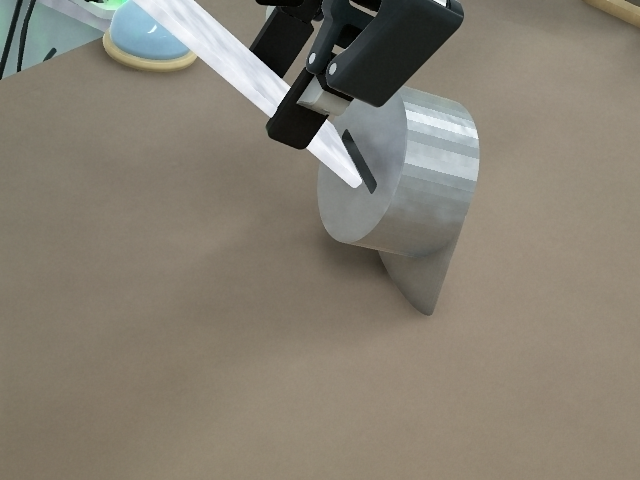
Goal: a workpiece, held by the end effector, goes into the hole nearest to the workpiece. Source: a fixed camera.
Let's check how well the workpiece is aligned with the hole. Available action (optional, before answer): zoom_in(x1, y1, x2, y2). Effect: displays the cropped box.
zoom_in(20, 0, 410, 390)
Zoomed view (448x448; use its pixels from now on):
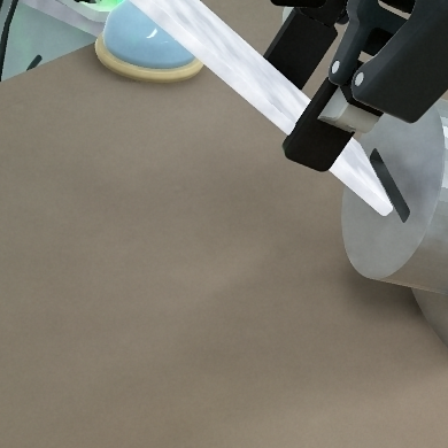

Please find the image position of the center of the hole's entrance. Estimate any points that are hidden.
(389, 184)

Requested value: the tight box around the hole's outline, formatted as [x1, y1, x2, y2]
[368, 146, 411, 224]

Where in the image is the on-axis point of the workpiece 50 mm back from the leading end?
(301, 117)

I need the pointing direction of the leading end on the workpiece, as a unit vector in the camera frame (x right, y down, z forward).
[0.61, 0.48, 0.63]

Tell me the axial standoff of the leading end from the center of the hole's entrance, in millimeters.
8 mm

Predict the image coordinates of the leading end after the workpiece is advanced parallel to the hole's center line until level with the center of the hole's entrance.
(389, 184)

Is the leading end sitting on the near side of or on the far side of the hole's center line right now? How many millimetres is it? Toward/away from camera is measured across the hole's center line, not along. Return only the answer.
0 mm

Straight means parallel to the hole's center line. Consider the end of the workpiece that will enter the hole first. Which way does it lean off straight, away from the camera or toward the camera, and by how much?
Away from the camera, 12°
